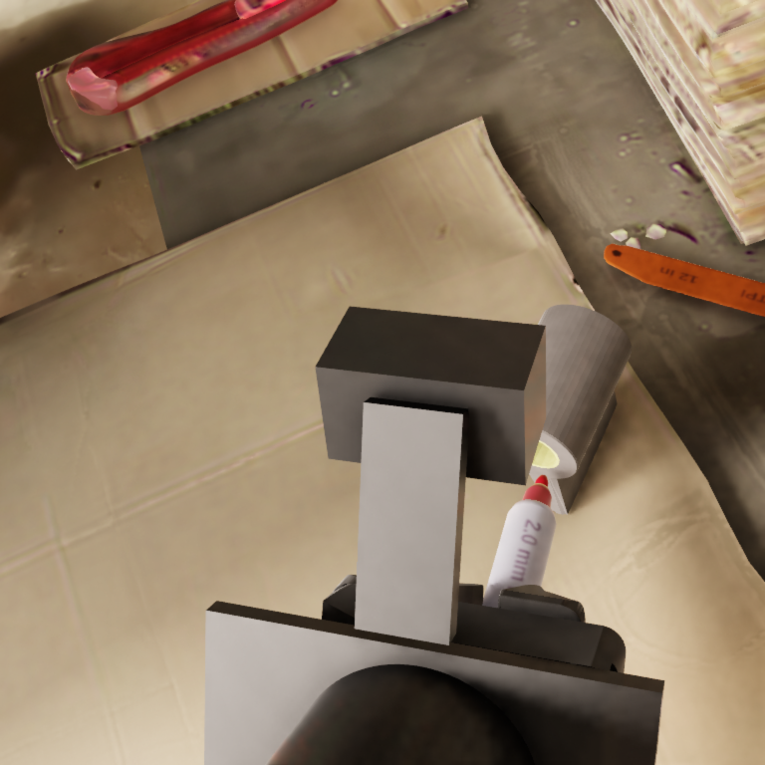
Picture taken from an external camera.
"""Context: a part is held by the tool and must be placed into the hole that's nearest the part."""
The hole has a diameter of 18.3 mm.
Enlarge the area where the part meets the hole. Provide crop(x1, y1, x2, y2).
crop(390, 360, 640, 610)
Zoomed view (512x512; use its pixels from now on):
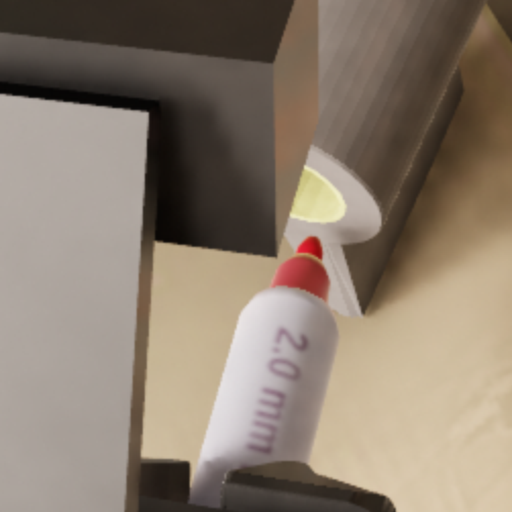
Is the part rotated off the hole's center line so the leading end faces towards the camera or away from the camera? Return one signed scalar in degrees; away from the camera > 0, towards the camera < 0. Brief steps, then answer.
If it were straight, the part would be seen about 66° from end-on
It's seen about 48° from end-on
Its back end leans 66 - 48 = 18° towards the camera, so its leading end points away from the camera
=> 18
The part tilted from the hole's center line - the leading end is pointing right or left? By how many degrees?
7 deg left
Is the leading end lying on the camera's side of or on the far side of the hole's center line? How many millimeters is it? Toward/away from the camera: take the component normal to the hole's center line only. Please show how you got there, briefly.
Leading end at (313, 239), hole at (286, 186)
Gap along the axis ≈ 3.3 mm
Pushed straight in, it lands at (321, 222)
Its miss has a component of 17.2 px away from the camera
Scale that way ≈ 2.58 px/mm
Offset = 17.2 / 2.58 = 6.7 mm
=> 6.7 mm to the far side
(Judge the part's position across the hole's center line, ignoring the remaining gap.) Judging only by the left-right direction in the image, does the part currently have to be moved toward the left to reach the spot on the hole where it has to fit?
Yes
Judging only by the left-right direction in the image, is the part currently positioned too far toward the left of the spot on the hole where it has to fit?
No
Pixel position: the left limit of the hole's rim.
(234, 161)
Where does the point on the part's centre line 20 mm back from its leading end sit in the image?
(289, 330)
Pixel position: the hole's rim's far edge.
(276, 208)
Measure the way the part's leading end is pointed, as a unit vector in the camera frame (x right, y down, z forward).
[0.28, -0.67, 0.69]
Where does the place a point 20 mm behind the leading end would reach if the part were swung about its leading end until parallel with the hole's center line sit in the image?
(264, 342)
